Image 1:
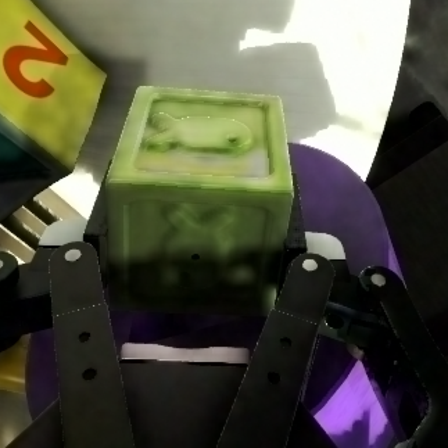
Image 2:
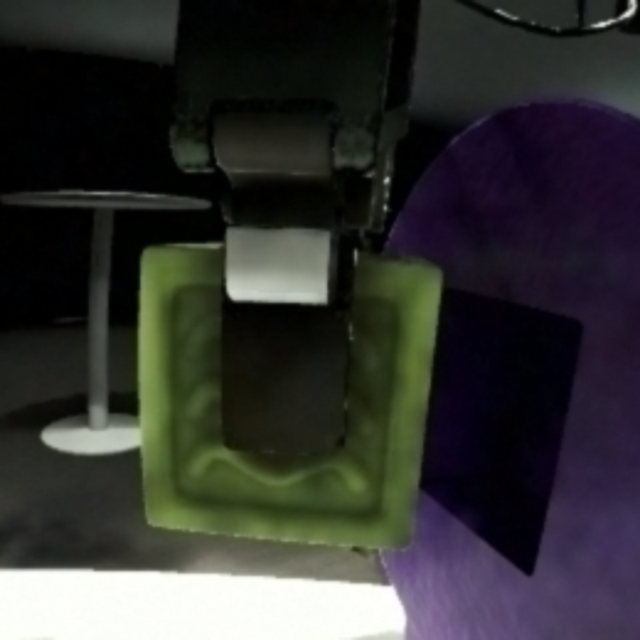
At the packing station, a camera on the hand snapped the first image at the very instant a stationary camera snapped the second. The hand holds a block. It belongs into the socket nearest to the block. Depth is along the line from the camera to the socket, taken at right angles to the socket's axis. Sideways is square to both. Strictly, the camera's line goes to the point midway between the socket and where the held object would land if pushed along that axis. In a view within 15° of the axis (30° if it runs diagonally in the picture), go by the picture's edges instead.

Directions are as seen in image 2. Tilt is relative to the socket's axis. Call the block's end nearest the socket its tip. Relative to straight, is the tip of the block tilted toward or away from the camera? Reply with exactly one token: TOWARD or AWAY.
TOWARD
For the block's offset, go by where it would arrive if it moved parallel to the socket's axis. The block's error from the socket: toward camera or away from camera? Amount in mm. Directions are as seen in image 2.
Away from camera, 2.2 mm.
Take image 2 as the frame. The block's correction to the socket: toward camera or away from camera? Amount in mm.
Toward camera, 2.2 mm.
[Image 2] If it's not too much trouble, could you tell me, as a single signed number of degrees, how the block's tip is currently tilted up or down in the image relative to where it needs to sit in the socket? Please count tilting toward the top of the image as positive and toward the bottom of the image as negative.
-6°
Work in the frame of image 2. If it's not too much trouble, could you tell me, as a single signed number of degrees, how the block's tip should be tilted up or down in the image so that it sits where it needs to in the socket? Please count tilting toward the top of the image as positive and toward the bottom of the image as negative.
+6°
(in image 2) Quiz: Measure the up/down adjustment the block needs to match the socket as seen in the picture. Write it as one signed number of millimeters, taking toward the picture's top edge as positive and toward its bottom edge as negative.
-7.6 mm
